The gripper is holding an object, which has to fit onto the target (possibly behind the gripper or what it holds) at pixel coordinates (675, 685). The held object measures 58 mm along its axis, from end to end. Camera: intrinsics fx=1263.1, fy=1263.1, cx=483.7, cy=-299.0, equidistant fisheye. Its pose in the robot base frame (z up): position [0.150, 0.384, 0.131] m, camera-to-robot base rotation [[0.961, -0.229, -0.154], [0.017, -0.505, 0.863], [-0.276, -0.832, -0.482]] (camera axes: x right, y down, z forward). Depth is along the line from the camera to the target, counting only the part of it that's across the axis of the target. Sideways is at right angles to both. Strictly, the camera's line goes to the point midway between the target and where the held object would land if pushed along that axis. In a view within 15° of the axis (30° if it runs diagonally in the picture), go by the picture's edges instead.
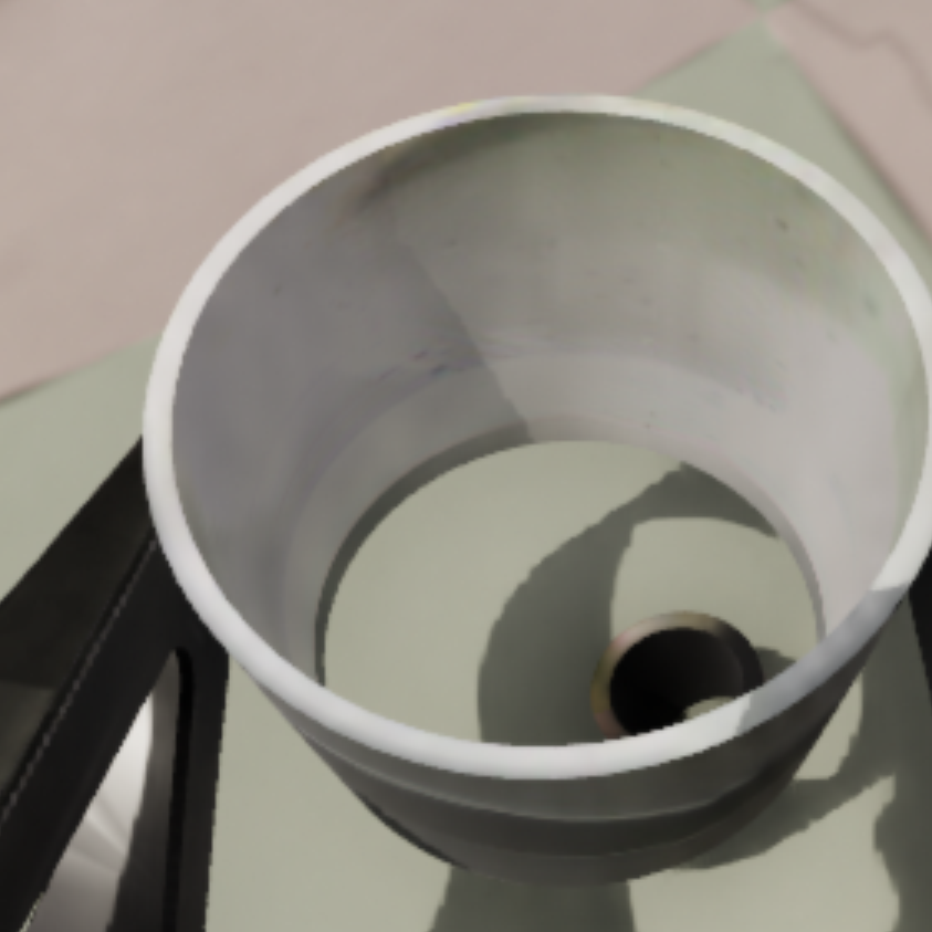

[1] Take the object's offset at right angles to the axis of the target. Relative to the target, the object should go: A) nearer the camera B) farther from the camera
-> A
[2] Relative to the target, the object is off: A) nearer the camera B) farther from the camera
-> B
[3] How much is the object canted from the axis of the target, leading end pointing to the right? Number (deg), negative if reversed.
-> -10
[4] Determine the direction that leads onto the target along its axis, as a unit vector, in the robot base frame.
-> [0.00, 0.00, -1.00]
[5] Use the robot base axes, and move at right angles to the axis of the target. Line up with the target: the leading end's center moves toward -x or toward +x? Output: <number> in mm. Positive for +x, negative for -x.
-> 9.3
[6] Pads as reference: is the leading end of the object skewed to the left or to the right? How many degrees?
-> 0°
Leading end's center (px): [570, 644]
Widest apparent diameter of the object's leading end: 532 px
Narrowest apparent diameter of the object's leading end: 457 px
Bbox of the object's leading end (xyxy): [307, 426, 836, 887]
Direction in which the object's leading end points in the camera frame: [0.08, 0.87, 0.49]
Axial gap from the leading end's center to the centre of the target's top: 7.4 mm
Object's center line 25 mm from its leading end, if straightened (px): [504, 568]
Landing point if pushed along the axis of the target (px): [585, 661]
